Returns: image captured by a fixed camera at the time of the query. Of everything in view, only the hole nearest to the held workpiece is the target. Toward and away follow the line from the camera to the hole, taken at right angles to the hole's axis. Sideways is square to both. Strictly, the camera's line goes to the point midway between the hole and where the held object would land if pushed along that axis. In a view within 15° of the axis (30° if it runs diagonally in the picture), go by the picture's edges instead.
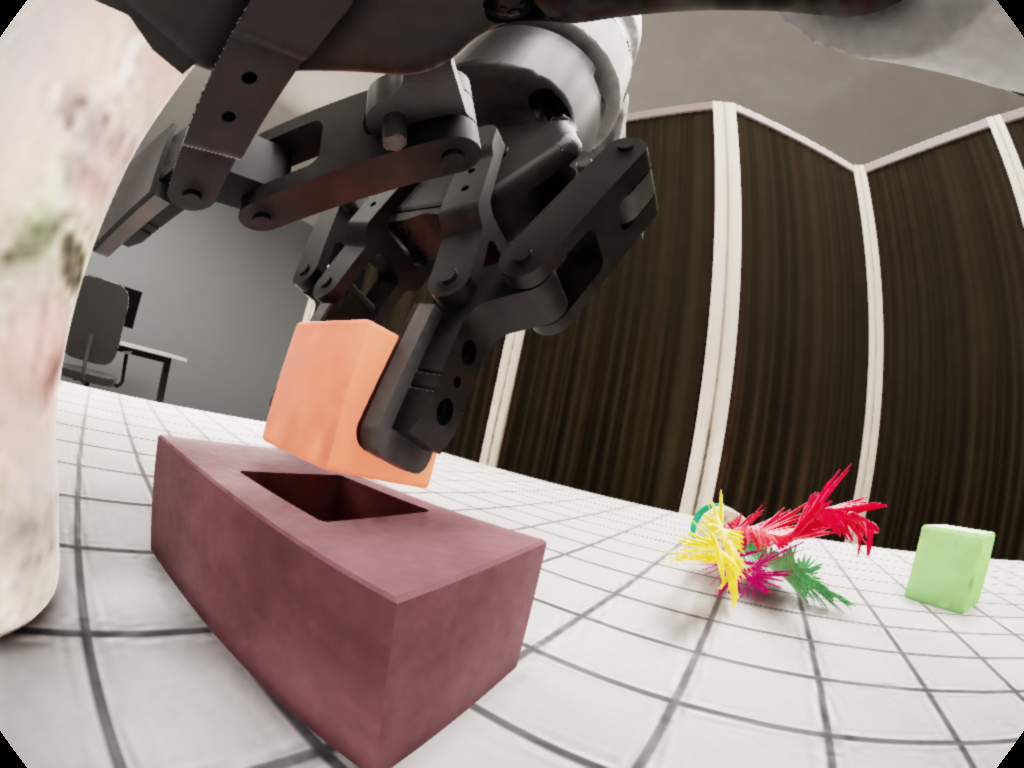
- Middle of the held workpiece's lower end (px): [342, 465]
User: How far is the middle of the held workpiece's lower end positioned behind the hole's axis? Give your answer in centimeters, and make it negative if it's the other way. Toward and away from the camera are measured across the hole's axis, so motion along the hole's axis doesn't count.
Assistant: 0.15
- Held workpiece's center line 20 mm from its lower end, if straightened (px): [356, 393]
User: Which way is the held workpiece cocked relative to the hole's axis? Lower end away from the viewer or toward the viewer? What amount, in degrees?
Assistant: 5 degrees toward
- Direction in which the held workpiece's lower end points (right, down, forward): [-0.23, 0.95, -0.20]
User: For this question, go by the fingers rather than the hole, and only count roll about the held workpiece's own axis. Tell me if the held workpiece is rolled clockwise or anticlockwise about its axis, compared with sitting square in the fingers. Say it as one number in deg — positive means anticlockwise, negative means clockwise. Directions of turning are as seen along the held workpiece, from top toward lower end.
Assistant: -6
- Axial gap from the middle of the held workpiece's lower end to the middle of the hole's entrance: 0.78 cm
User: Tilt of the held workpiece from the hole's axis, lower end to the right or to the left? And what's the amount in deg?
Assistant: 4 degrees left
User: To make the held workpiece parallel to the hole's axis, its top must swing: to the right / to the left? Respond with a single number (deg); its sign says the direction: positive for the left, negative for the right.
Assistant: 4
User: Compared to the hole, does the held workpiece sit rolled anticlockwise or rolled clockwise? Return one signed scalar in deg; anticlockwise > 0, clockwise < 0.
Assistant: -7
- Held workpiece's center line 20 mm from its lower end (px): [361, 395]
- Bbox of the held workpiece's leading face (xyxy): [260, 439, 430, 489]
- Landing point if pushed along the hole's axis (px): [337, 492]
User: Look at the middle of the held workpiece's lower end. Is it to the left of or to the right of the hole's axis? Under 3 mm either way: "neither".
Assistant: neither
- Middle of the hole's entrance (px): [333, 493]
